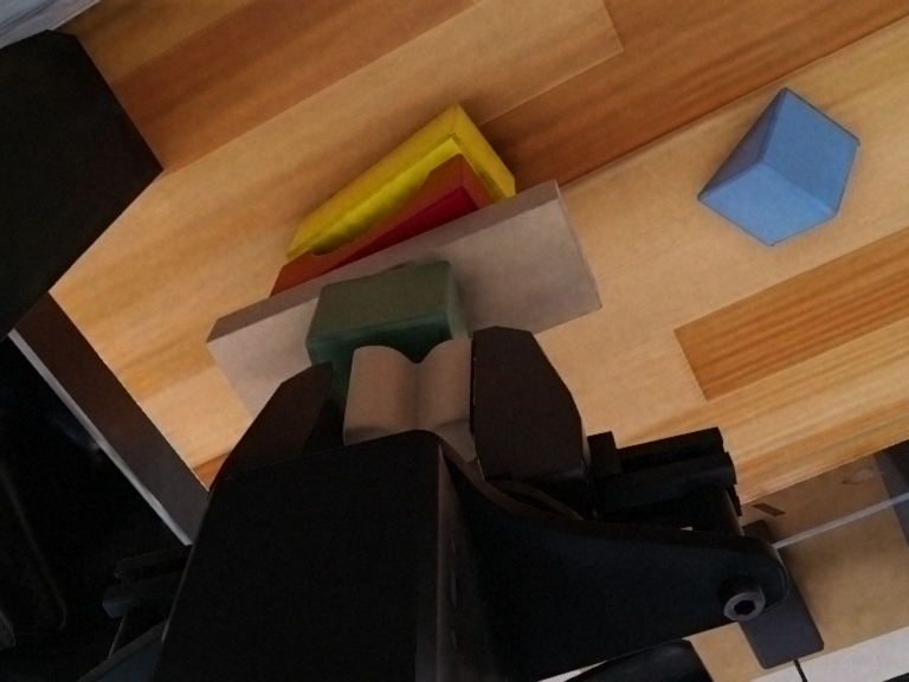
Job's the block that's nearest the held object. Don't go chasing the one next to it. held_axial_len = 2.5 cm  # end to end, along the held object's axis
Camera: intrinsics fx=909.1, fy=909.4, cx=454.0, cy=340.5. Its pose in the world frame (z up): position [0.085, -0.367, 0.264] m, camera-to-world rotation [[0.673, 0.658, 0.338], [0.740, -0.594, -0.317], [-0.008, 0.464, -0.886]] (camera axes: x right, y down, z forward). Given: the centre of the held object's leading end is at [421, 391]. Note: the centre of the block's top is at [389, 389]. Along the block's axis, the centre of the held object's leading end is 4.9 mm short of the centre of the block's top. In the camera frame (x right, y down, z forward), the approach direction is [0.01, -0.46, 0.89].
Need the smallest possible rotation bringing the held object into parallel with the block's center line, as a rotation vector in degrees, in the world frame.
[-3, -5, 0]

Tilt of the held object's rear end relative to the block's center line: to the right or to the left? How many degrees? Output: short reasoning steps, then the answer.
Leading end at [421, 391]
10 mm back along its center line: [420, 422]
If it were straight, that would be at [419, 418]
The difference has a component of 1.7 px to the right
At about 5.31 px/mm, that's 1.7 / 5.31 = 0.3 mm
Its rear end leans asin(0.3 / 10) = 2° that way, so its leading end points to the left
Final answer: 2° right

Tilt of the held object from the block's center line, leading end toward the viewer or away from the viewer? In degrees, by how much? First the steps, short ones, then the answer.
If it were straight, the held object would be seen about 31° from end-on
It's seen about 36° from end-on
Its rear end leans 36 - 31 = 5° away from the viewer, so its leading end points toward the viewer
Final answer: 5° toward

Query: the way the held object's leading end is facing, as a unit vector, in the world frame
[-0.08, 0.05, -1.00]

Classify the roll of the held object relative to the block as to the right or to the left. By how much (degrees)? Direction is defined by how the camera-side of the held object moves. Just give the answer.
8° right

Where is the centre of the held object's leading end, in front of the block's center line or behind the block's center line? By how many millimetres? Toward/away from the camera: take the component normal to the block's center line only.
3.3 mm in front

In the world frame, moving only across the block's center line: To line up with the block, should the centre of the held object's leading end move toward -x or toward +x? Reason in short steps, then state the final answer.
Move to the right ≈ -6.3 mm, along [0.76, 0.65, 0.00]
Move away from the viewer ≈ 3.3 mm, along [0.65, -0.76, 0.00]
x: -6.3 × 0.76 + 3.3 × 0.65 = -2.6 mm
Final answer: -x

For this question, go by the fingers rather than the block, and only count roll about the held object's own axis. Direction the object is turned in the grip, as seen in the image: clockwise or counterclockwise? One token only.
clockwise

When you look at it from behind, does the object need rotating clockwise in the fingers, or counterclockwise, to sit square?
counterclockwise

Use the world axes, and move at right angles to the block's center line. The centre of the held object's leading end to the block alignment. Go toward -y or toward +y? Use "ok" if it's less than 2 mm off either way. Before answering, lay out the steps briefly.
Move to the right ≈ -6.3 mm, along [0.76, 0.65, 0.00]
Move away from the viewer ≈ 3.3 mm, along [0.65, -0.76, 0.00]
y: -6.3 × 0.65 + 3.3 × -0.76 = -6.6 mm
Final answer: -y

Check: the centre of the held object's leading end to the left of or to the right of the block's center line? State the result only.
right

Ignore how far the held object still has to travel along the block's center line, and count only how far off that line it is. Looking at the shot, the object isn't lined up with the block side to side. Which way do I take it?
Left

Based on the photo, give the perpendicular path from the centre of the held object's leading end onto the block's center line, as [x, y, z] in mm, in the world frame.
[-2.6, -6.6, 0.0]

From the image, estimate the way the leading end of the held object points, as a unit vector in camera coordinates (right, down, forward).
[-0.01, -0.55, 0.84]

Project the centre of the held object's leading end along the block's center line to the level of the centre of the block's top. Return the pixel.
[422, 379]

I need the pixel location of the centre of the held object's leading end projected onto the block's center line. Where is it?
[388, 402]
